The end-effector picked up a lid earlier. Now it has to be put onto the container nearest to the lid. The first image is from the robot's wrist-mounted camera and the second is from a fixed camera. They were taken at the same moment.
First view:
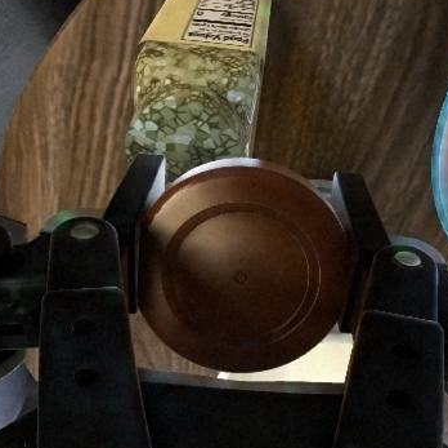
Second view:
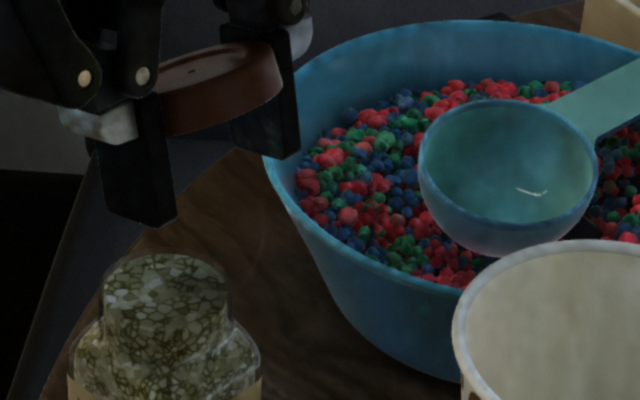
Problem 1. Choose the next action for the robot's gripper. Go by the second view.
Swing the lid's rear end 18 degrees right and 20 degrees toward the camera, pivoting on its leading end. Shift the lid 10.0 mm left and 19.7 mm toward the camera. Then slide it straight on.
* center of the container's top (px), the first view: (180, 155)
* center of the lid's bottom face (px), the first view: (242, 259)
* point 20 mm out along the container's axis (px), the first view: (167, 199)
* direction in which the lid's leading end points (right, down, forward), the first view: [-0.04, -0.16, 0.99]
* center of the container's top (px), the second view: (165, 287)
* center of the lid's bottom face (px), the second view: (204, 109)
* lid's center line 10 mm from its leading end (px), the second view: (192, 74)
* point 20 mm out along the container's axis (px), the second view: (165, 229)
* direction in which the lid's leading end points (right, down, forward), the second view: [0.28, 0.91, 0.29]
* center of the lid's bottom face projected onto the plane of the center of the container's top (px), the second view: (202, 244)
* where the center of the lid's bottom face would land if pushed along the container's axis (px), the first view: (254, 143)
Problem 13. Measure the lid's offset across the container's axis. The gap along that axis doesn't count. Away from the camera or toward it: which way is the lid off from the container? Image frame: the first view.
toward
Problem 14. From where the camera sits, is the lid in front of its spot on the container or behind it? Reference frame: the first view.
in front
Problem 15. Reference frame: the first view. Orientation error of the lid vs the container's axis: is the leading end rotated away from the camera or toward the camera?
away
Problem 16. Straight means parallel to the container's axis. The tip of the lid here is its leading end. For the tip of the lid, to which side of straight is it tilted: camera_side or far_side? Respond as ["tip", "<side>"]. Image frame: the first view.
["tip", "far_side"]
